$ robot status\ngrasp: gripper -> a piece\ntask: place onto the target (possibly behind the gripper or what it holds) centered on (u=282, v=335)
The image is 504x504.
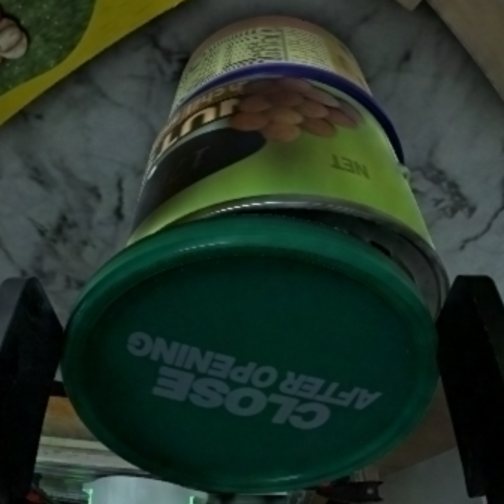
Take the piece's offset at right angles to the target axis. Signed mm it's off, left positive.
7.8 mm
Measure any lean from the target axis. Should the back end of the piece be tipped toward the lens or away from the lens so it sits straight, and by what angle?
Away from the lens, 13°
